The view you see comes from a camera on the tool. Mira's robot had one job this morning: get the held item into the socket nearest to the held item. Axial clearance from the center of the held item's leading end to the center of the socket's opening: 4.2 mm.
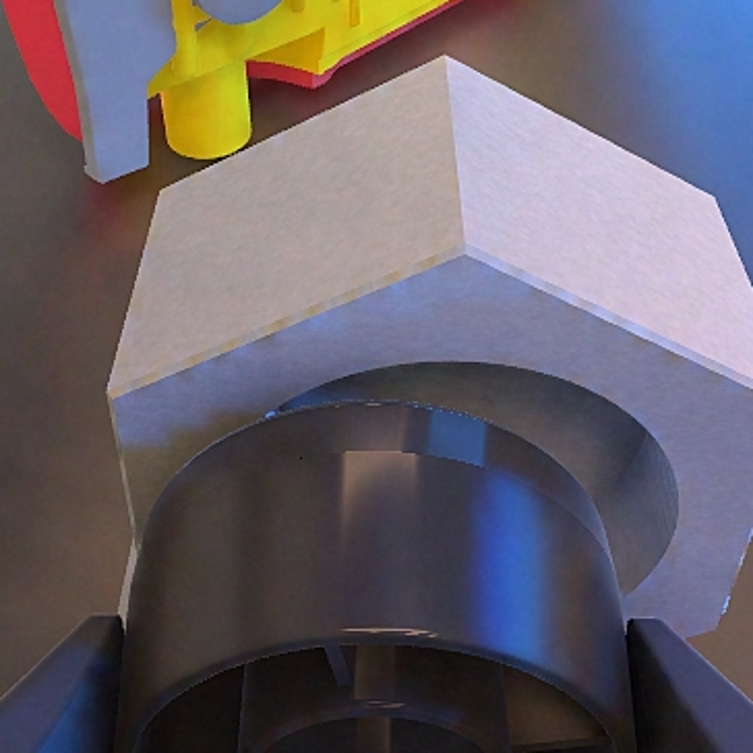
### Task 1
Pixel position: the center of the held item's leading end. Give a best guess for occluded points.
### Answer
[373, 561]
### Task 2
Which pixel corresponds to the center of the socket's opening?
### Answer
[442, 525]
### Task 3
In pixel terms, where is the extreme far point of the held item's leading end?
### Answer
[381, 694]
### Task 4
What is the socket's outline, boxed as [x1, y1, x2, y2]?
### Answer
[209, 361, 679, 652]
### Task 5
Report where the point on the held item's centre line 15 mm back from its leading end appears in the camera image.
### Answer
[374, 702]
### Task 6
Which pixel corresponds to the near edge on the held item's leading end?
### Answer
[364, 394]
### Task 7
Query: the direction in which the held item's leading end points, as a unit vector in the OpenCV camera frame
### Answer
[0.01, -0.53, 0.85]
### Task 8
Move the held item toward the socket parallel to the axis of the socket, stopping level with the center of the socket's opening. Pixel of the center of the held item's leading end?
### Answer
[373, 525]
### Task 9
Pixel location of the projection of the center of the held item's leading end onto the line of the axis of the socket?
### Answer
[444, 560]
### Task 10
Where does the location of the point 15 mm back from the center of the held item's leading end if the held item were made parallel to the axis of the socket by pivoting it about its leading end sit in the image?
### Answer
[373, 707]
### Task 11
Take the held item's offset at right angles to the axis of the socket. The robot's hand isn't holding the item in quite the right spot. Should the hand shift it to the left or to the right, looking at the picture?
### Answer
It should shift it to the right.
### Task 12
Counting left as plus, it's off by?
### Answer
7.2 mm
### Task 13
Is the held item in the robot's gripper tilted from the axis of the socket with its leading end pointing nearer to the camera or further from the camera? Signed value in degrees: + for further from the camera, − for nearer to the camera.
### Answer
3
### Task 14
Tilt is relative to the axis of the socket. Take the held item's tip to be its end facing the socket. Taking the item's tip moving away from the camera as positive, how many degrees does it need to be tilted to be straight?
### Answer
-3°
